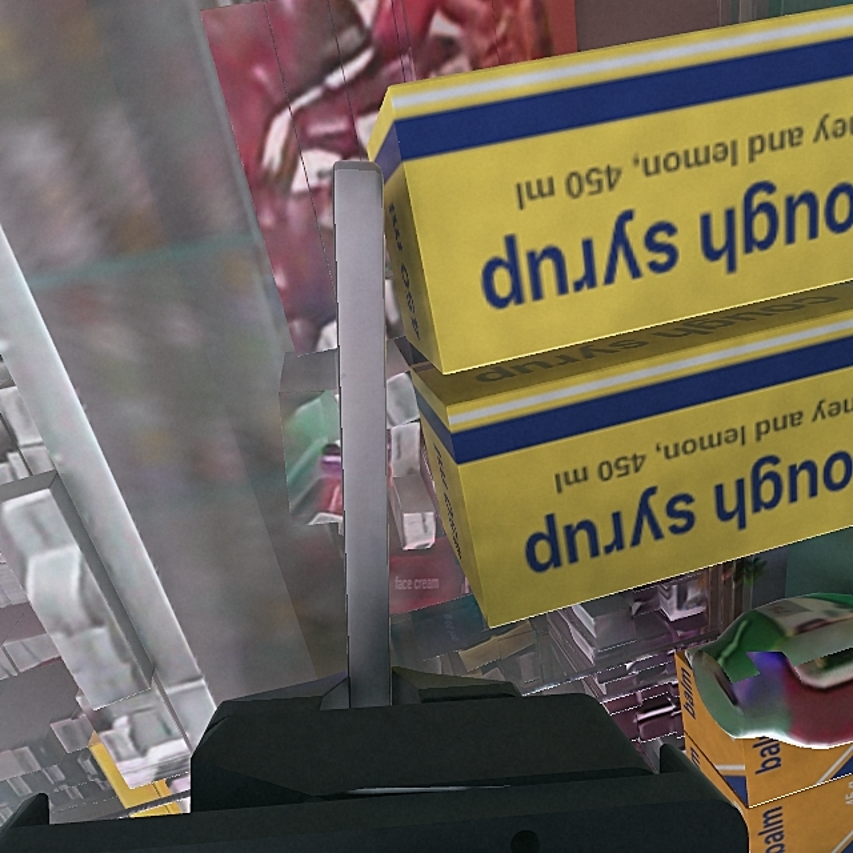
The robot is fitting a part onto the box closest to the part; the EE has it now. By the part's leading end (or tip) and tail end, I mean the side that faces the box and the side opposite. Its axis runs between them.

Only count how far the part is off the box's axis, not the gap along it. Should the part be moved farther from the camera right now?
Yes
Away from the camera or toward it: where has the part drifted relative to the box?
Toward it
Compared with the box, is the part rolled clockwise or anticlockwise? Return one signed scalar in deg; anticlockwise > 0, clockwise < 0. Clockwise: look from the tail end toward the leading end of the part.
+2.5
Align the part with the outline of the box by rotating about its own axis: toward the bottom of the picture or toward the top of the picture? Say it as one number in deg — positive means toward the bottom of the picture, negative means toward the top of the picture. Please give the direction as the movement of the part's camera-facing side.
+2.5
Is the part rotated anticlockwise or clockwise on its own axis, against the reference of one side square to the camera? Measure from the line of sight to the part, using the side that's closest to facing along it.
Clockwise
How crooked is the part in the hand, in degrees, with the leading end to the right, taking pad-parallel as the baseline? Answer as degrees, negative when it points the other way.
+89.9
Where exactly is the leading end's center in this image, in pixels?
[385, 479]
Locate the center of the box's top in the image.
[443, 480]
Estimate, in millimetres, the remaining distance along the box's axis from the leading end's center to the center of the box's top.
18.6 mm
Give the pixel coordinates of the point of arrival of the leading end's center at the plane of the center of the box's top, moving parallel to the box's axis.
[444, 465]
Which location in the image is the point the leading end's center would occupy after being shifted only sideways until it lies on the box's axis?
[388, 494]
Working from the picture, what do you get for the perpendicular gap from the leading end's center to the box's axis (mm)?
13.6
